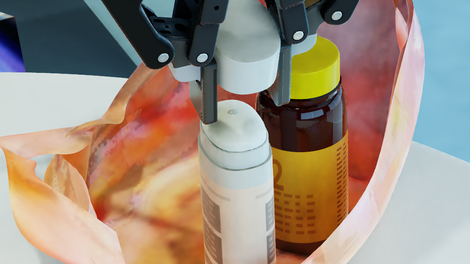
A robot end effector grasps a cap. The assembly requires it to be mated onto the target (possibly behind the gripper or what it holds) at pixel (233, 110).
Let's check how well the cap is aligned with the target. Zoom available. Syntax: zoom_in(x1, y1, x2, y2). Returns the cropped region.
zoom_in(150, 0, 340, 190)
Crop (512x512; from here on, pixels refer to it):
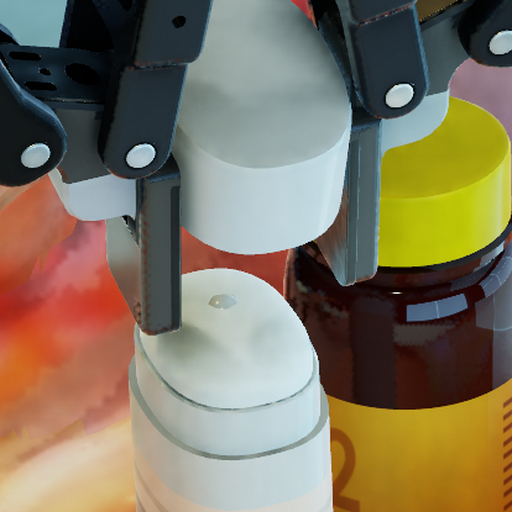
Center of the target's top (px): (223, 298)
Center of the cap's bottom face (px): (237, 157)
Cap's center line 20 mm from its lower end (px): (246, 75)
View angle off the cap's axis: 43°
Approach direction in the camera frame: [0.04, 0.84, 0.54]
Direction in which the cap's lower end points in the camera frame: [-0.07, 0.65, 0.76]
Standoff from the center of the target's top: 29.9 mm
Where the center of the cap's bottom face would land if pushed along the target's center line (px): (243, 307)

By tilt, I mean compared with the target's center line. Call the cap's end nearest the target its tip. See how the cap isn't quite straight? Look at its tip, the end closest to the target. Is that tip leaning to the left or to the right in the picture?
Left

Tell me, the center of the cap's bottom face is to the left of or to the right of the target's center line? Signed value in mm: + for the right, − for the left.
3.3

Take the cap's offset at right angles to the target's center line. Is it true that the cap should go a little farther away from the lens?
Yes

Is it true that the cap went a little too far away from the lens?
No

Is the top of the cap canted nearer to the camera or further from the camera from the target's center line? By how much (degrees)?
Nearer, 17°
